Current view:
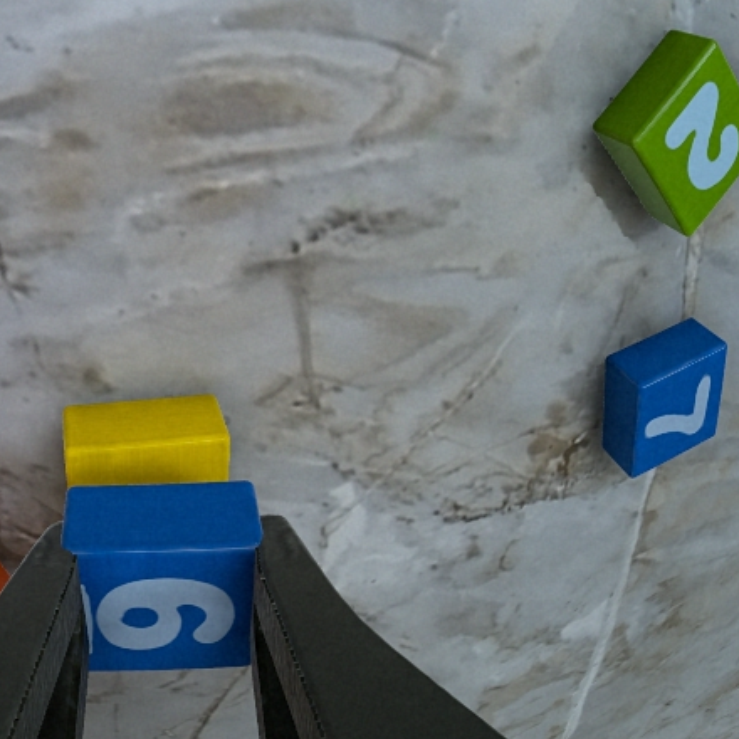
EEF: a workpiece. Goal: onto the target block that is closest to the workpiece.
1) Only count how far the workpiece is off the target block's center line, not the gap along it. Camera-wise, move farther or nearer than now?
Farther
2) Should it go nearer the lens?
No
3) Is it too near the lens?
Yes
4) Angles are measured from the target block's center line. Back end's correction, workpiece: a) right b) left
a
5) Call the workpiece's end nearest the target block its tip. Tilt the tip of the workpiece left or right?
Left
